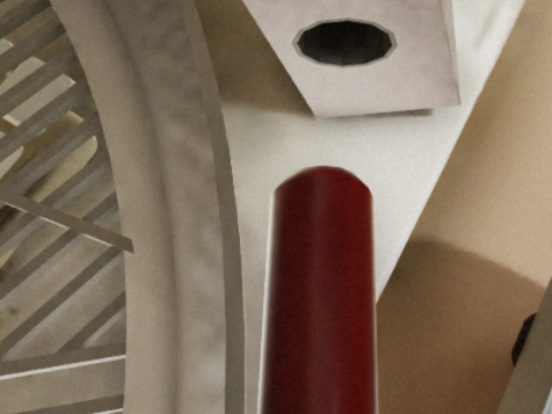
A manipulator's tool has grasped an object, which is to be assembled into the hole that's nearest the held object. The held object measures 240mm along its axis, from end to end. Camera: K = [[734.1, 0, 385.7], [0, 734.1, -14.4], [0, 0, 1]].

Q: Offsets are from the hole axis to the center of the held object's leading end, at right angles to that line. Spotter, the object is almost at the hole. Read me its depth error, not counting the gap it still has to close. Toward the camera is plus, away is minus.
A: -1.6 mm
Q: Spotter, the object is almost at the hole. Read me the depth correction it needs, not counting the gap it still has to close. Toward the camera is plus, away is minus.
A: +1.6 mm
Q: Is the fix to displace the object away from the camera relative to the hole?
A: No
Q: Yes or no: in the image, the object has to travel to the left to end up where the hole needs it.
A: No
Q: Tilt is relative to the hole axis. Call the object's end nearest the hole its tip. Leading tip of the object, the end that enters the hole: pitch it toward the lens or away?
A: Toward the lens
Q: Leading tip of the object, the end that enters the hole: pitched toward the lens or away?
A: Away
